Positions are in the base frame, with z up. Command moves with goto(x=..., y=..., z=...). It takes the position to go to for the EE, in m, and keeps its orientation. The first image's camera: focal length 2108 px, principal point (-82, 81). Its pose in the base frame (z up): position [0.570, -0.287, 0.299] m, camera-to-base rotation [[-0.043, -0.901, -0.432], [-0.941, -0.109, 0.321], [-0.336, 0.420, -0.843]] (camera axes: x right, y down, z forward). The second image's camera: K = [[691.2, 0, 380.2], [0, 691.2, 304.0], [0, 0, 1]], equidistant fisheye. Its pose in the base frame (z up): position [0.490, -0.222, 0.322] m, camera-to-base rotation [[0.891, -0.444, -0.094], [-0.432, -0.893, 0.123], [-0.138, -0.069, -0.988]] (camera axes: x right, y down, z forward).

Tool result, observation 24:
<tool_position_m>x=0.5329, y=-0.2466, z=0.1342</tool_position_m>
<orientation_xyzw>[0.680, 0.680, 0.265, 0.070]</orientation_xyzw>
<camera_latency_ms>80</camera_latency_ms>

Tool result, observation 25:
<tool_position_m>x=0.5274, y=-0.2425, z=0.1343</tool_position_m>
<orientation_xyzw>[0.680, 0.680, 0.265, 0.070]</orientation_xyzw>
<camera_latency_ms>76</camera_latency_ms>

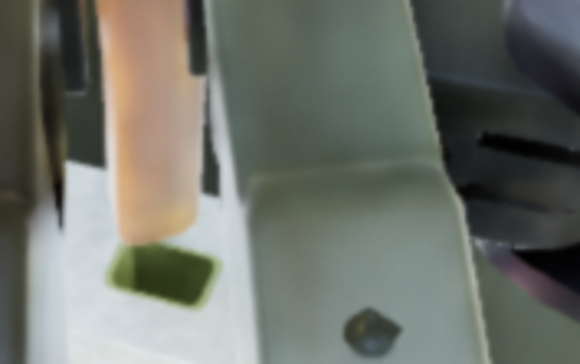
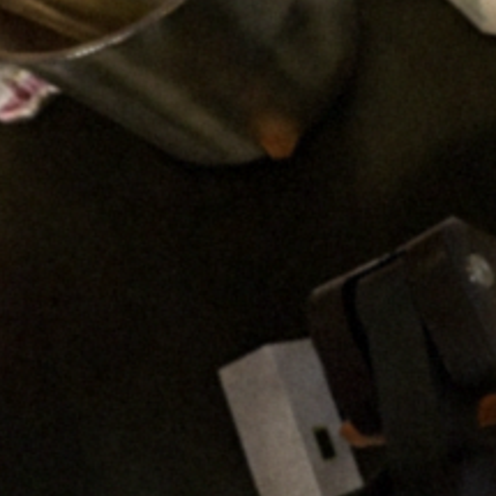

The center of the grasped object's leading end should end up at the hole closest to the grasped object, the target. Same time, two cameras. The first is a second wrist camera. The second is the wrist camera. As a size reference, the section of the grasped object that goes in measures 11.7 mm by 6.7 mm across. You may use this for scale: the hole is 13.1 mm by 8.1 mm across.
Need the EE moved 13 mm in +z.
goto(x=0.5274, y=-0.2425, z=0.1473)
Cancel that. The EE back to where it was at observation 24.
goto(x=0.5329, y=-0.2466, z=0.1342)
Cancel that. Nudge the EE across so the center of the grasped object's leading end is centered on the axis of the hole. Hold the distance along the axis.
goto(x=0.5273, y=-0.2429, z=0.1345)
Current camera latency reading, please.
76 ms
